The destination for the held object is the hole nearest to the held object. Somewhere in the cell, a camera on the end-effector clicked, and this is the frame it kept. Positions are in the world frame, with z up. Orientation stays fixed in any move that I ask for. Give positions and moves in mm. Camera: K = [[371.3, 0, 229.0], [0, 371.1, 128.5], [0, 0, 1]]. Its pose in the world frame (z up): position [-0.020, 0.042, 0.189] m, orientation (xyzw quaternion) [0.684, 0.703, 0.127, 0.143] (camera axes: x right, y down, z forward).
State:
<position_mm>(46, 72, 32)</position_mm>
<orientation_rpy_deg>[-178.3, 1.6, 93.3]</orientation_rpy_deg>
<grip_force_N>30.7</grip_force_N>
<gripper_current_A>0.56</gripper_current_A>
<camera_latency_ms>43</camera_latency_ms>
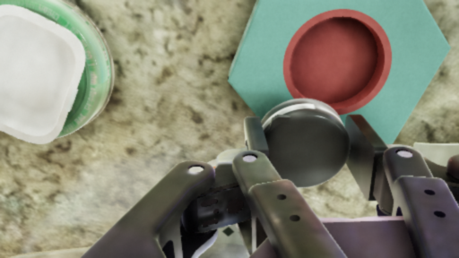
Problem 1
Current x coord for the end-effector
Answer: 46

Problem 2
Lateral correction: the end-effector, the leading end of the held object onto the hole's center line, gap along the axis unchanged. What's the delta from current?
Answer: (-32, 15, 0)

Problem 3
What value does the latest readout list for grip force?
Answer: 30.7 N
